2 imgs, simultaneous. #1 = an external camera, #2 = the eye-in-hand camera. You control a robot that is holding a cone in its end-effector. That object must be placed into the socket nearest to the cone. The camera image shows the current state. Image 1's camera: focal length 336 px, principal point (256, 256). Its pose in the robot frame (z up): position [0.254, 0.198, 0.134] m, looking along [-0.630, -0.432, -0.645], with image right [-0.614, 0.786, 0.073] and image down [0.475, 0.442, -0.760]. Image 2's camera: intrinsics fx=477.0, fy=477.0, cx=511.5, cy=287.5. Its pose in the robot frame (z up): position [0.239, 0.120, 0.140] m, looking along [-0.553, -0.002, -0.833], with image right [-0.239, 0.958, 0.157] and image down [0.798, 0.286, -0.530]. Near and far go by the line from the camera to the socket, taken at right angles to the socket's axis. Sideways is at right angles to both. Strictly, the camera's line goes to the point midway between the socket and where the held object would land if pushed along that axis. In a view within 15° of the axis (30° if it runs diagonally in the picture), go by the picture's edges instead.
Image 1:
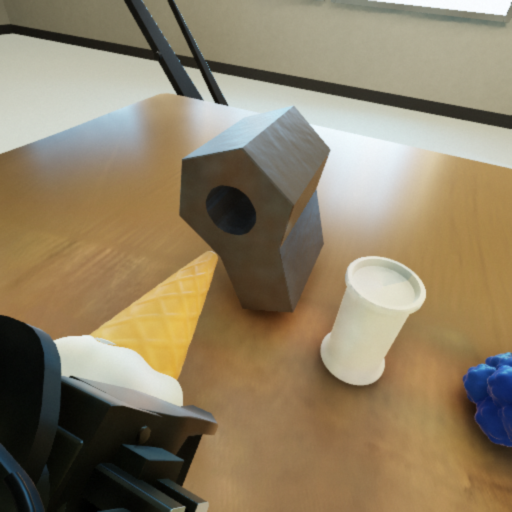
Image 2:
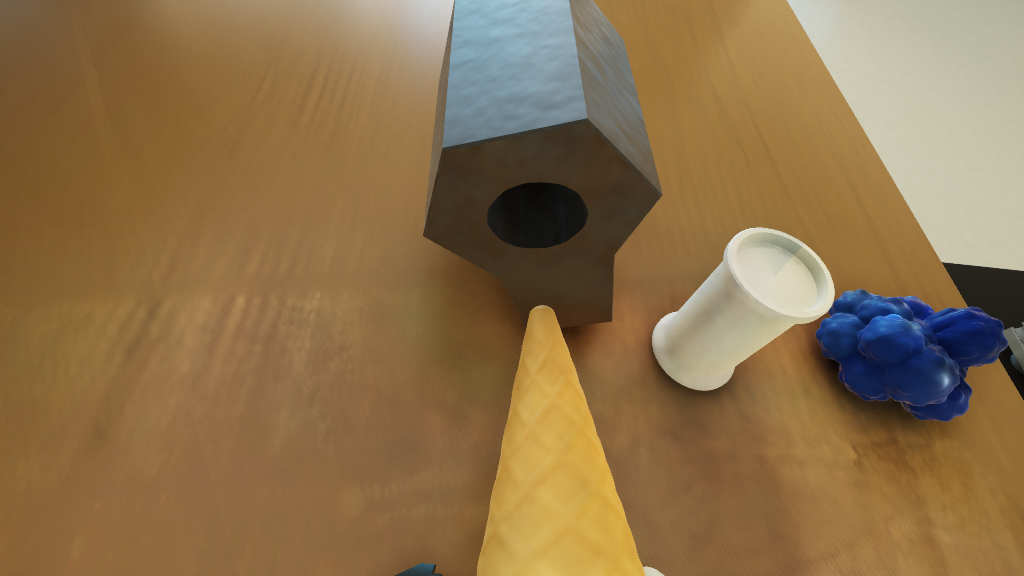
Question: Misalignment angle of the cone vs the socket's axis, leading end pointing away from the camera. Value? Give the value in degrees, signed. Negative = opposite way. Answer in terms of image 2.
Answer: -4
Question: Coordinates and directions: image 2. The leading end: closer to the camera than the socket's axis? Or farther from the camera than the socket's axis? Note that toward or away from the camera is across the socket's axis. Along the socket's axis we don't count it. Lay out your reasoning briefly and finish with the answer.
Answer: Image 2: leading end at (541, 307), socket at (537, 218)
Image 1: leading end at (213, 254), socket at (230, 211)
Let g be the gap along the axis, d the offset away from image 2's camera, and s the offset to the right in image 2
s ≈ -0.2 mm
In image 2 it looks 19.9 mm out along the axis: 0.76 g + 0.65 d = 19.9
In image 1 it looks 6.4 mm across the axis (right is positive): 0.73 d + 0.68 s = 6.4
Solving: g = 18.5 mm, d = 9.0 mm
Answer: farther
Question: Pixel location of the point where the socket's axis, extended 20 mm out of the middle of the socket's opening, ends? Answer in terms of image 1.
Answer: (206, 237)
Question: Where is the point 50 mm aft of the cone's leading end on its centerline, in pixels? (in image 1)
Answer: (133, 361)
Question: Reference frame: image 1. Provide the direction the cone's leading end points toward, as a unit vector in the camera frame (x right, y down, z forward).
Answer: [0.37, -0.62, 0.69]
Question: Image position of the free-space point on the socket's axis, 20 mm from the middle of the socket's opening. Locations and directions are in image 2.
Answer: (541, 291)
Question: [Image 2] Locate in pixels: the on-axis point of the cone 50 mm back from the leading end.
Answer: (558, 561)
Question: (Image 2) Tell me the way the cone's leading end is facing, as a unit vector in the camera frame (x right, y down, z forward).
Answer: [-0.03, -0.88, 0.48]
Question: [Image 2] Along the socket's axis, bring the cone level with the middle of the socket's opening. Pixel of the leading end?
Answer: (537, 241)
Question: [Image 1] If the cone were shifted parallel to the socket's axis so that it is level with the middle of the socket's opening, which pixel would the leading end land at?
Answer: (233, 229)
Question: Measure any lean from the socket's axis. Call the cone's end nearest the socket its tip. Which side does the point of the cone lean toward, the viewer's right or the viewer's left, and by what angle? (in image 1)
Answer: The viewer's left, 3°
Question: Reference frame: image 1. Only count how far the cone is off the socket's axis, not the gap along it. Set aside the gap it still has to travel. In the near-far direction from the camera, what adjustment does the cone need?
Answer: Move it nearer the camera.
